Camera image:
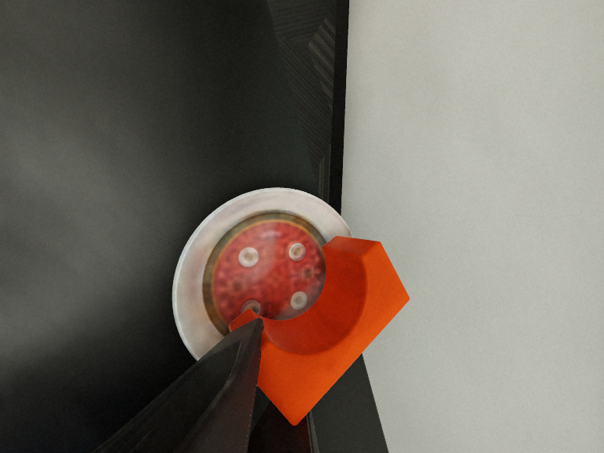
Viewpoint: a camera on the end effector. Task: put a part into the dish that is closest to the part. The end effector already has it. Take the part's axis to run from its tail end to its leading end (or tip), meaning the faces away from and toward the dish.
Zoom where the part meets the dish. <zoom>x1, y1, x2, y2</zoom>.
<zoom>110, 123, 440, 453</zoom>
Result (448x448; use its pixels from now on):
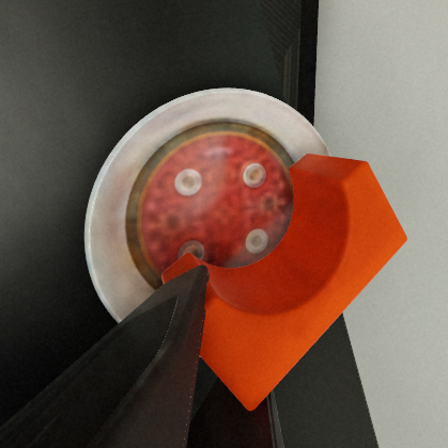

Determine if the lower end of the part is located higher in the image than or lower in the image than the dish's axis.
Lower

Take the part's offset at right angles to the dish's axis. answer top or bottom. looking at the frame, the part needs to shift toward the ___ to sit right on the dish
top

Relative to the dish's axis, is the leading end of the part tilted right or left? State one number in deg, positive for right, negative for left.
0.6

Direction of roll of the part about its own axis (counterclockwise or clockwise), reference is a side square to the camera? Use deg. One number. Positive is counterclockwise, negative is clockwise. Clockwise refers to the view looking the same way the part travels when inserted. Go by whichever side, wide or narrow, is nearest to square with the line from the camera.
-16.2
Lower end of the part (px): [263, 240]
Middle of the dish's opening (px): [235, 222]
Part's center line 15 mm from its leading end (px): [285, 257]
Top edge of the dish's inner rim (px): [235, 93]
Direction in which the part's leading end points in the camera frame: [-0.42, -0.04, 0.91]
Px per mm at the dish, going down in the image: 3.1
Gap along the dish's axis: 0.3 cm
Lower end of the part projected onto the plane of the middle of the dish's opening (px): [259, 237]
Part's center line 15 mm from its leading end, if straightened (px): [286, 256]
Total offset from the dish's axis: 1.1 cm
